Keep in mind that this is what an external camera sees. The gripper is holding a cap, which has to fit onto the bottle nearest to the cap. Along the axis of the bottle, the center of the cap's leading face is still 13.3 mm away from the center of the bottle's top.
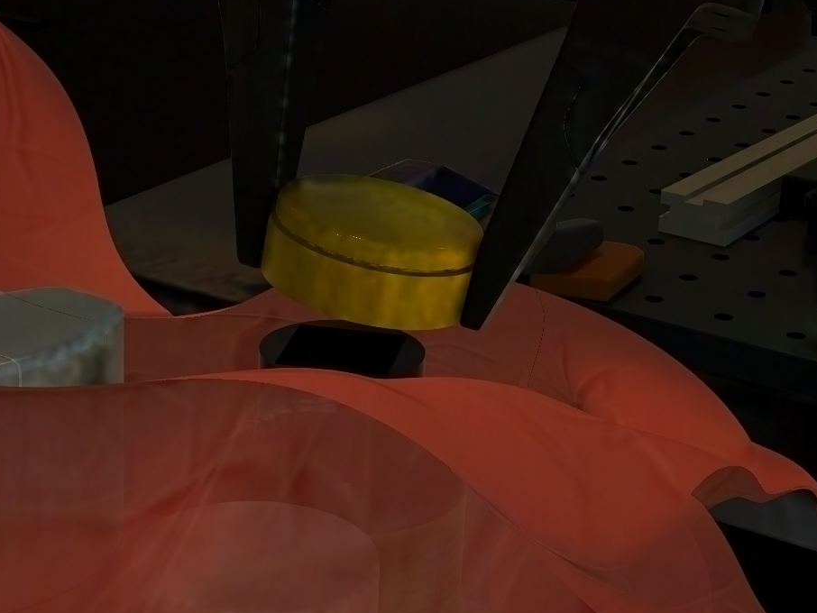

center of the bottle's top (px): (342, 349)
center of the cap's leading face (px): (366, 285)
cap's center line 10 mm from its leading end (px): (377, 235)
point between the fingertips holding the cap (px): (371, 299)
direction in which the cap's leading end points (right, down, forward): [-0.21, 0.91, 0.37]
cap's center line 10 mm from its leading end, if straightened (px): (368, 233)
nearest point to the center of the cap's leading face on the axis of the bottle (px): (345, 282)
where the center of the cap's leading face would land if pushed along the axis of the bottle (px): (363, 352)
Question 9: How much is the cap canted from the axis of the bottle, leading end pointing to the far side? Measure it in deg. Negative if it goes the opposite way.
+0.7
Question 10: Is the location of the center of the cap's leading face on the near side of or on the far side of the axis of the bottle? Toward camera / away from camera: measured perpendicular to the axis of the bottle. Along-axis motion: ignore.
near side
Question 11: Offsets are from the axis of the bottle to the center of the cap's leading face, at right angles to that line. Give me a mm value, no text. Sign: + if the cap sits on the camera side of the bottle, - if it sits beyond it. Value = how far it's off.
1
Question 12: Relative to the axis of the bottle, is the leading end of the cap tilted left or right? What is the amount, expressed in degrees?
9.4 degrees left
